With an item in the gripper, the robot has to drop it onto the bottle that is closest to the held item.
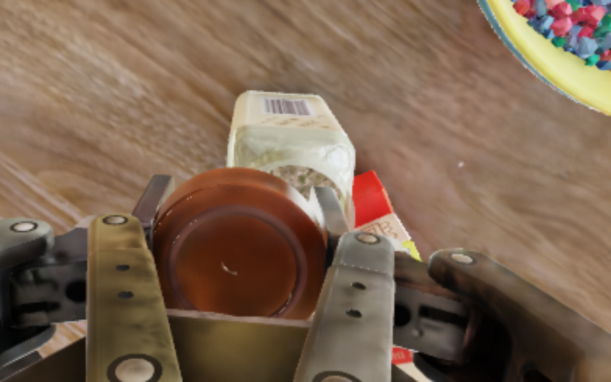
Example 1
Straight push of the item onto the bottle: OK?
Not yet. Move the item 16 mm to the right and 3 mm further from the camera. Then push it straight on.
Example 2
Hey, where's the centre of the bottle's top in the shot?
[291, 219]
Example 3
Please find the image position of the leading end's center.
[237, 247]
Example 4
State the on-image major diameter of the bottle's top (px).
127
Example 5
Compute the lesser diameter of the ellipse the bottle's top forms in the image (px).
116
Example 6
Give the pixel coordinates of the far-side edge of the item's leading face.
[241, 322]
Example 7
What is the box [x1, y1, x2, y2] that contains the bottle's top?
[228, 159, 355, 276]
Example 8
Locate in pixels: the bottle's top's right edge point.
[356, 217]
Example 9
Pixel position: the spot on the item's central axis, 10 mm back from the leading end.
[236, 266]
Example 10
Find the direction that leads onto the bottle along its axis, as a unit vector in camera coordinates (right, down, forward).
[0.07, -0.28, 0.96]
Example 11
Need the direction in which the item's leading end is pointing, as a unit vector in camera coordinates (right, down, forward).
[0.05, -0.29, 0.95]
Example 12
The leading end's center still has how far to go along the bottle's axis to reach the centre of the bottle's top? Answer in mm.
24 mm
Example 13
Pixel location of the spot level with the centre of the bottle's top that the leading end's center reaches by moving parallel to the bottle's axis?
[239, 212]
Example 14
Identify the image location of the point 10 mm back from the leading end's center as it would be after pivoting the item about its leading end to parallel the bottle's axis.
[235, 266]
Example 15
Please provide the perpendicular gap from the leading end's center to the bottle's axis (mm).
16
